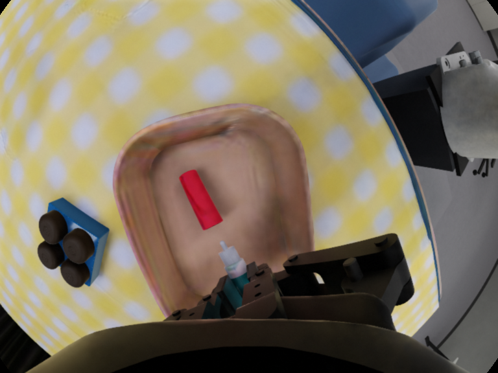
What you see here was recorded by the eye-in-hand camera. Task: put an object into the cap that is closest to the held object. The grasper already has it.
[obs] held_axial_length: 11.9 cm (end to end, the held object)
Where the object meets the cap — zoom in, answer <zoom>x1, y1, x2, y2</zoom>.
<zoom>180, 210, 280, 310</zoom>
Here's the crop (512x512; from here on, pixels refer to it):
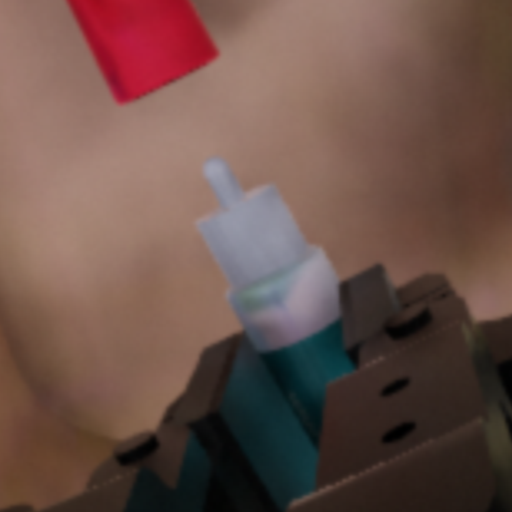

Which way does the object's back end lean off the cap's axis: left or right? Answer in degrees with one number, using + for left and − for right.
0
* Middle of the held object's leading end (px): [209, 157]
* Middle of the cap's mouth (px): [170, 81]
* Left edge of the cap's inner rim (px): [126, 103]
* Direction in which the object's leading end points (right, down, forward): [-0.47, -0.87, 0.13]
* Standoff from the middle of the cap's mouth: 12.0 mm
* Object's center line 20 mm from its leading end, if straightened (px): [278, 280]
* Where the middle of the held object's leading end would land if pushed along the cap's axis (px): [169, 81]
